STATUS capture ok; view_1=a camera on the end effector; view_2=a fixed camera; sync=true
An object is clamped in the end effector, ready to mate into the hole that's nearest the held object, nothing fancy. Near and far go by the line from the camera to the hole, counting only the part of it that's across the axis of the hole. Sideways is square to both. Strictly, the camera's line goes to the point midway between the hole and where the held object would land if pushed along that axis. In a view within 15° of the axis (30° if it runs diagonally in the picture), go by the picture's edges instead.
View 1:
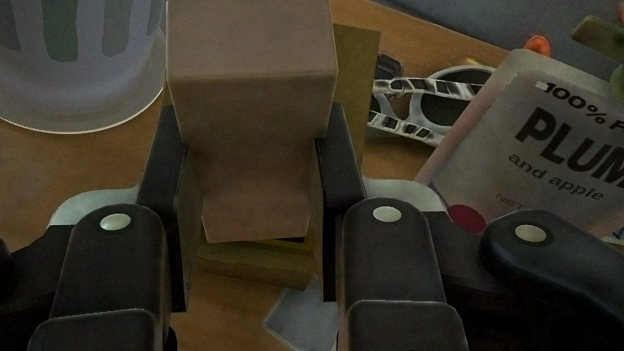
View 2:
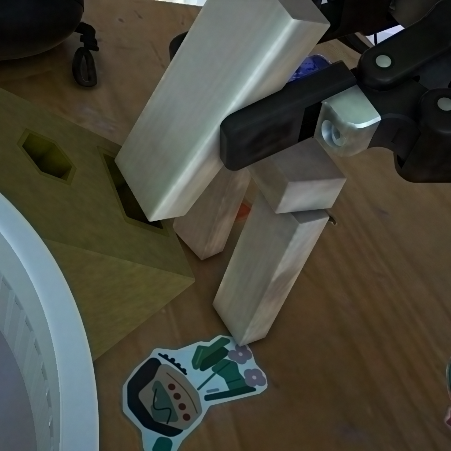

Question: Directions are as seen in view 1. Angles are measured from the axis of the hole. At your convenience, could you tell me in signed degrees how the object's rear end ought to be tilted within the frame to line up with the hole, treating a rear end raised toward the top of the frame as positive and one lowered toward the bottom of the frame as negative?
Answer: -21.2°
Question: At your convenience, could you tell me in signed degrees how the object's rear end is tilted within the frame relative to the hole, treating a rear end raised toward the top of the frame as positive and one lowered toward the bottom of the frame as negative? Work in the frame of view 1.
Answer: +21.2°
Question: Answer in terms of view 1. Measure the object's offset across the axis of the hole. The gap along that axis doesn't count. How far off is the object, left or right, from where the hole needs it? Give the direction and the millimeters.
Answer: 3.0 mm left
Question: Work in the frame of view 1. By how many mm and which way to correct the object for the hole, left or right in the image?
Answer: 3.0 mm right
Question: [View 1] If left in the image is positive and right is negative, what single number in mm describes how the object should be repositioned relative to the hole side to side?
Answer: -3.0 mm
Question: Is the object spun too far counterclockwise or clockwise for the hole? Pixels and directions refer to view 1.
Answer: Counterclockwise
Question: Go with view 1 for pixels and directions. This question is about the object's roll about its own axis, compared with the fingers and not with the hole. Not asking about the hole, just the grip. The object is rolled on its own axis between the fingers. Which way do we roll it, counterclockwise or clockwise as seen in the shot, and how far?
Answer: Clockwise, 2.5°
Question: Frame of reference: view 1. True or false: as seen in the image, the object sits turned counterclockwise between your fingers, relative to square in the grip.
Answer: True
